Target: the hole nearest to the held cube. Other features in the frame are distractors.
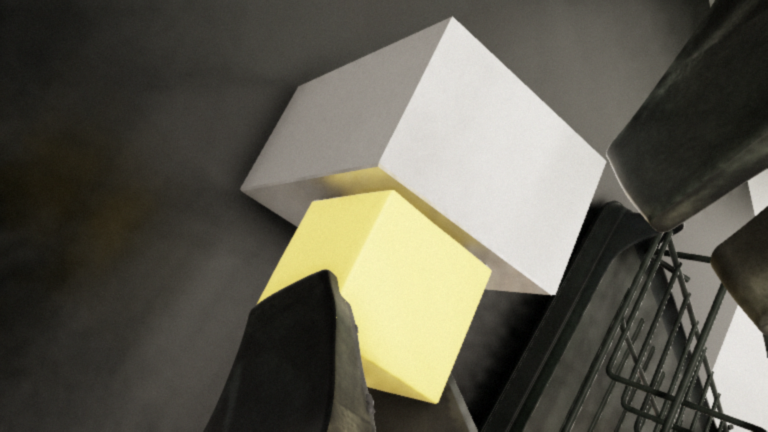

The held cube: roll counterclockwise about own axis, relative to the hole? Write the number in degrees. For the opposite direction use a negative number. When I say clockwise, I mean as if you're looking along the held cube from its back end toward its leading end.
-3
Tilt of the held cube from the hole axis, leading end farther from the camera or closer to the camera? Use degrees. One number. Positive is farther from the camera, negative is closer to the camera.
+4
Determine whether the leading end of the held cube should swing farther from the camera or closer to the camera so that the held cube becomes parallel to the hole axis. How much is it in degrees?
4 degrees closer
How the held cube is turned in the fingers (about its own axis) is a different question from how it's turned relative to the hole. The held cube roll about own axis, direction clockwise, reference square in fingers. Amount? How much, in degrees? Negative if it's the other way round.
-10
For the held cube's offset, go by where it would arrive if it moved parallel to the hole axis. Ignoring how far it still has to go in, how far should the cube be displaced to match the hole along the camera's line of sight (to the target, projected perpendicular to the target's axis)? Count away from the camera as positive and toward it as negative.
+13.5 mm
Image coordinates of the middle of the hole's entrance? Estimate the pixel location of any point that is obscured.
(398, 232)
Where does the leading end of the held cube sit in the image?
(400, 233)
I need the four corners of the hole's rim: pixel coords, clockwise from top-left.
(312, 199), (385, 191), (492, 268), (409, 264)
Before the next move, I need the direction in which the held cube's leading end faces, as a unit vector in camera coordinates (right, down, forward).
[0.41, -0.84, 0.36]
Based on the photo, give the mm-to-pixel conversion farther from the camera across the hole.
1.1
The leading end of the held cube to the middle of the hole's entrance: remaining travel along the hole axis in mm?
4.1 mm
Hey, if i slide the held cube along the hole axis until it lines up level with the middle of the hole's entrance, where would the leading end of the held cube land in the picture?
(407, 219)
